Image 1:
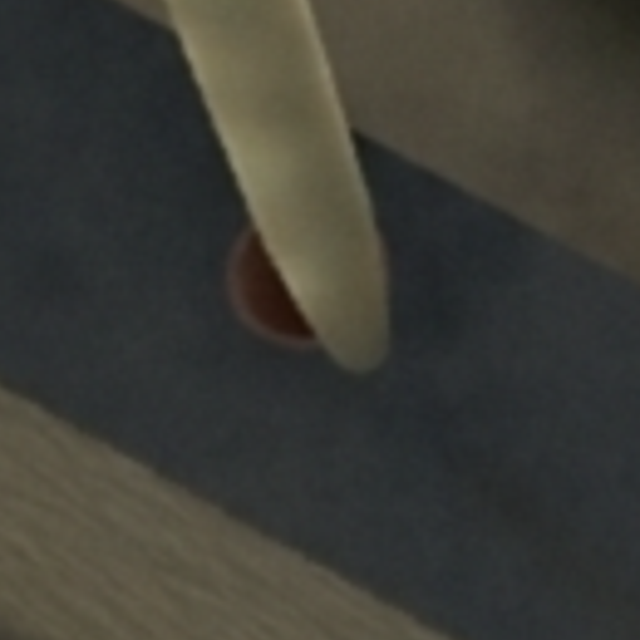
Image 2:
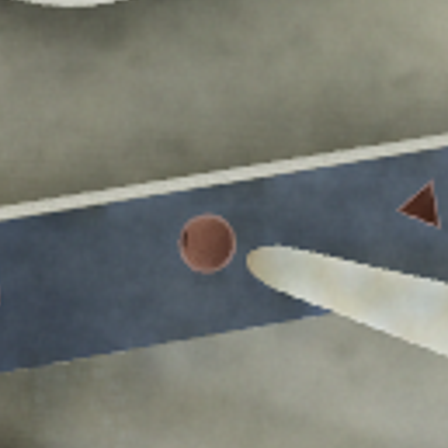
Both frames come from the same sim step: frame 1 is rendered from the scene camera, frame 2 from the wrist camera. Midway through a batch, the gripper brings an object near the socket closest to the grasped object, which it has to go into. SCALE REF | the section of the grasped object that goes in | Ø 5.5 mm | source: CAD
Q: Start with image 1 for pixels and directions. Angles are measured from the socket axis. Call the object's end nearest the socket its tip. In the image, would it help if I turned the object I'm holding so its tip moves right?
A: No

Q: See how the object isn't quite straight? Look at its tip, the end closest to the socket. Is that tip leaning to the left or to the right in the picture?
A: Right

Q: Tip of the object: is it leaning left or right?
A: Right.

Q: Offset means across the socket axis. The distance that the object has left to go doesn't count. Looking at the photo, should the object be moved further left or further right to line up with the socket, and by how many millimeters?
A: Further left, 1.5 mm

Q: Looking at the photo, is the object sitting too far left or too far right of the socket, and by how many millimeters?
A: Too far right, 1.5 mm

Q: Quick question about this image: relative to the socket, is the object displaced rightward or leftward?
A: It's displaced rightward.

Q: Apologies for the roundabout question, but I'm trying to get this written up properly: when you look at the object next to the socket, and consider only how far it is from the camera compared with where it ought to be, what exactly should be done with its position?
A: Move it farther from the camera
